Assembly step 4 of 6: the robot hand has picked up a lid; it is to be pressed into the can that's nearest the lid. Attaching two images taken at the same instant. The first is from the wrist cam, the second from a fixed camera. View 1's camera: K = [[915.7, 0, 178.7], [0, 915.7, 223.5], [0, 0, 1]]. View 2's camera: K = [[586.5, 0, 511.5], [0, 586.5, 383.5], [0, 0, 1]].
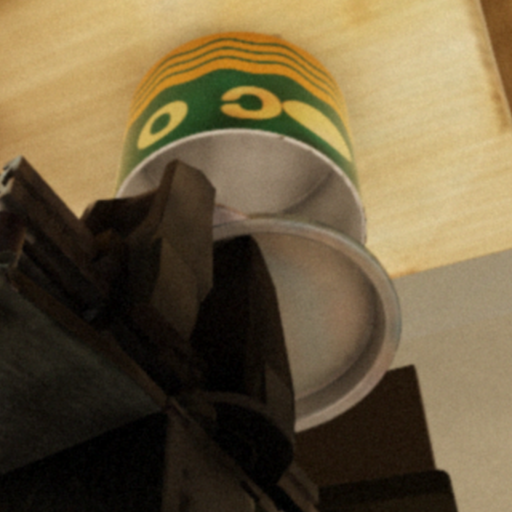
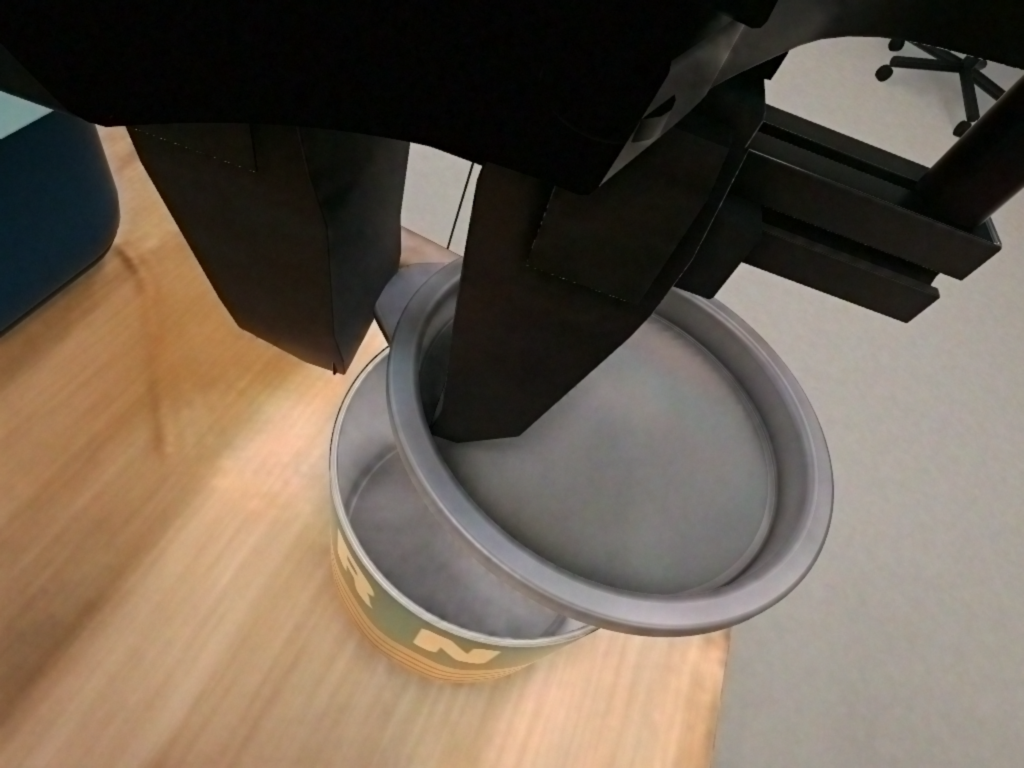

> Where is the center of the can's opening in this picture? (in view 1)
(236, 237)

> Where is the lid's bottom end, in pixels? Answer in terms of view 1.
(253, 315)

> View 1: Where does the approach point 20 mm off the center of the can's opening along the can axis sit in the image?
(235, 291)

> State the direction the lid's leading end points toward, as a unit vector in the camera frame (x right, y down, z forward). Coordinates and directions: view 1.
[-0.03, -0.56, 0.83]

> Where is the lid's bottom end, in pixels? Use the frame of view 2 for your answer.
(599, 423)

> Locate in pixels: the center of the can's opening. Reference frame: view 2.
(514, 455)

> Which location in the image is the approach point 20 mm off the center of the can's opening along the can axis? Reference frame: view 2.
(546, 399)

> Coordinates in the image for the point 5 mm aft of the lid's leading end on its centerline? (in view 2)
(612, 404)

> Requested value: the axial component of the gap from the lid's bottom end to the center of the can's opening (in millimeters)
19 mm

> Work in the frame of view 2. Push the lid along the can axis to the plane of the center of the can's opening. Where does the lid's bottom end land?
(560, 473)

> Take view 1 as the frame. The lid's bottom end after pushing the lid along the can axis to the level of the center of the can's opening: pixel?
(252, 262)

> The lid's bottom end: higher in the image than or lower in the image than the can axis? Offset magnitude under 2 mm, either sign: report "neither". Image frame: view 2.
lower

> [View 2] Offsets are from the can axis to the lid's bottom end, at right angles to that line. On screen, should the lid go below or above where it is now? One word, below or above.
above

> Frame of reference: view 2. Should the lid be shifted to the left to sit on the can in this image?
Yes

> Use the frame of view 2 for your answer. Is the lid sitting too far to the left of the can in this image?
No

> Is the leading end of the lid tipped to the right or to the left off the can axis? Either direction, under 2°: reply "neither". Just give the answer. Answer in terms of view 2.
neither

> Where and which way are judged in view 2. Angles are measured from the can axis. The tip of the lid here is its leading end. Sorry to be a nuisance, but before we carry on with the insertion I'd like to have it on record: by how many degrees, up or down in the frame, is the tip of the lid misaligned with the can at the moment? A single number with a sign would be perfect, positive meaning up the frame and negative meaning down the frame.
-6°

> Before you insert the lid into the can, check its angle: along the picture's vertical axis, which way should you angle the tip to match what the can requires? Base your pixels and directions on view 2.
Up

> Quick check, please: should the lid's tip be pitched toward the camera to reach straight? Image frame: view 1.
Yes

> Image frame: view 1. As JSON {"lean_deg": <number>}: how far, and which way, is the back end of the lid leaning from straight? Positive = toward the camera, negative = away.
{"lean_deg": 4}
